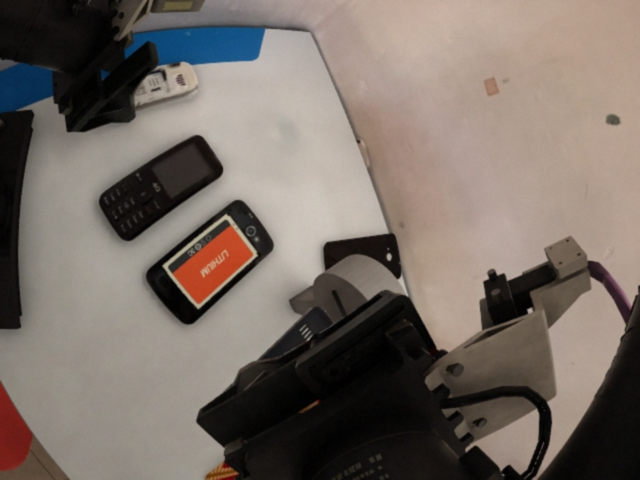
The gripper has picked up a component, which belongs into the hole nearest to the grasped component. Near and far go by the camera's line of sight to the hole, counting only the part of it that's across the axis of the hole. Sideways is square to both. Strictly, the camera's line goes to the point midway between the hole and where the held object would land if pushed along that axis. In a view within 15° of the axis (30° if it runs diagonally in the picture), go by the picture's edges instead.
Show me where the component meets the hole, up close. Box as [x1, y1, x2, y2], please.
[260, 250, 370, 360]
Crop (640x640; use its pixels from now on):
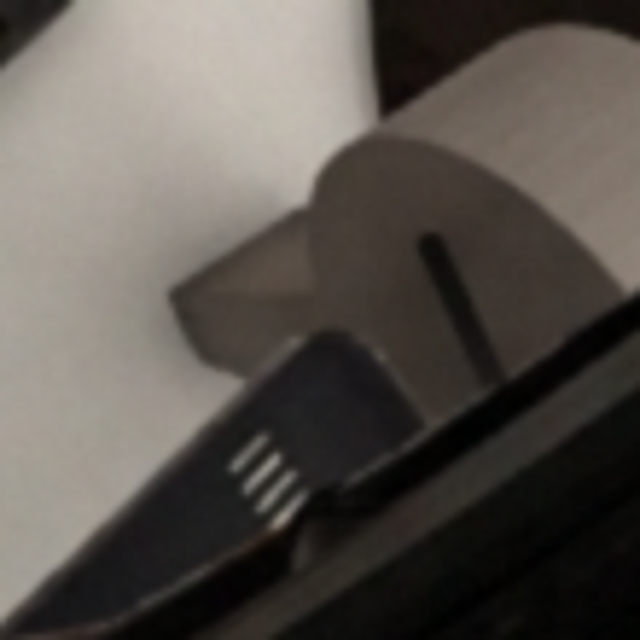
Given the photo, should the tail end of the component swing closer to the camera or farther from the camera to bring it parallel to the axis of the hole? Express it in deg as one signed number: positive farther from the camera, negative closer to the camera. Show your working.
Leading end at (432, 440)
10 mm back along its center line: (391, 486)
If it were straight, that would be at (380, 480)
The difference has a component of 2.9 px closer to the camera
At about 2.8 px/mm, that's 2.9 / 2.8 = 1.0 mm
Its tail end leans asin(1.0 / 10) = 6° that way, so its leading end points farther from the camera
Answer: 6
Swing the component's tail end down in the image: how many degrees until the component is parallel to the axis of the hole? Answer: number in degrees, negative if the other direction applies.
-9
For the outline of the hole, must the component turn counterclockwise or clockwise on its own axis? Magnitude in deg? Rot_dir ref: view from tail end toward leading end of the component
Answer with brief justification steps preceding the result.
Across its leading end, its midline runs from (361, 335) to (498, 537)
Matched to the hole, that would run from (368, 335) to (491, 537)
So it's rolled about 5° counterclockwise
Answer: 5 degrees clockwise
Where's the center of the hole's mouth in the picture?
(497, 389)
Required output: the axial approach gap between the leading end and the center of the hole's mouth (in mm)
14.2
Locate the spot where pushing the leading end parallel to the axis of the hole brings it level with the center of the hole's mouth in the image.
(501, 385)
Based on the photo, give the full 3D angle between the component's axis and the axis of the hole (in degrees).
11
